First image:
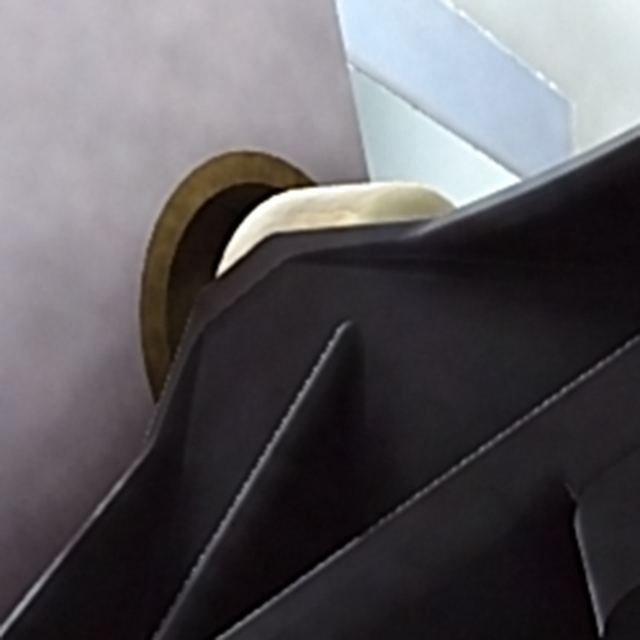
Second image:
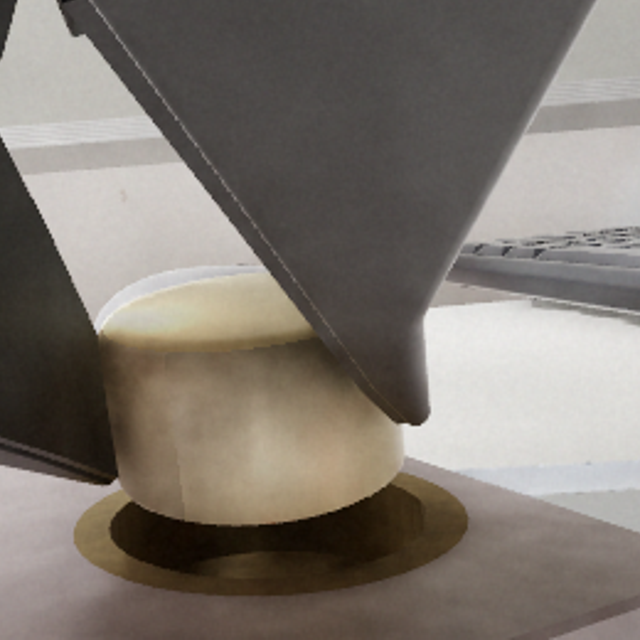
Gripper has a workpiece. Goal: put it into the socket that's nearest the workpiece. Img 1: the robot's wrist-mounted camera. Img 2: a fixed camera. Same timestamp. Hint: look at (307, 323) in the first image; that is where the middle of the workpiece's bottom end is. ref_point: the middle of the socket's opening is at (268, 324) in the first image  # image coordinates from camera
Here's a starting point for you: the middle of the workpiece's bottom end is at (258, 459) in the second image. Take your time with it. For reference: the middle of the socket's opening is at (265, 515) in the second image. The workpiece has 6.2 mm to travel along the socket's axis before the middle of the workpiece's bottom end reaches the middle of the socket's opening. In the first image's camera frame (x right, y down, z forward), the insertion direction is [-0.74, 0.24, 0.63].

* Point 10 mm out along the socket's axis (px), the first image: (335, 315)
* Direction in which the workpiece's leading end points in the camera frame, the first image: [-0.68, 0.15, 0.71]
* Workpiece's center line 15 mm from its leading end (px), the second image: (241, 321)
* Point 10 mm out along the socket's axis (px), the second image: (257, 421)
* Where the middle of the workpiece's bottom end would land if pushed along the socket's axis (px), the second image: (263, 517)
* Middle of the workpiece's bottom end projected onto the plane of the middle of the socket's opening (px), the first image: (266, 328)

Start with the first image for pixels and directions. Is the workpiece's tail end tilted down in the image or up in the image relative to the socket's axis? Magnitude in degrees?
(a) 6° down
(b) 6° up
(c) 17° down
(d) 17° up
a

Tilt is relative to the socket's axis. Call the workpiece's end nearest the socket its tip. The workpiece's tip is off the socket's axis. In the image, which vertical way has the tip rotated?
Up

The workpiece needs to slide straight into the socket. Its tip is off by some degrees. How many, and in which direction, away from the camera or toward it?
5 degrees, away from the camera.
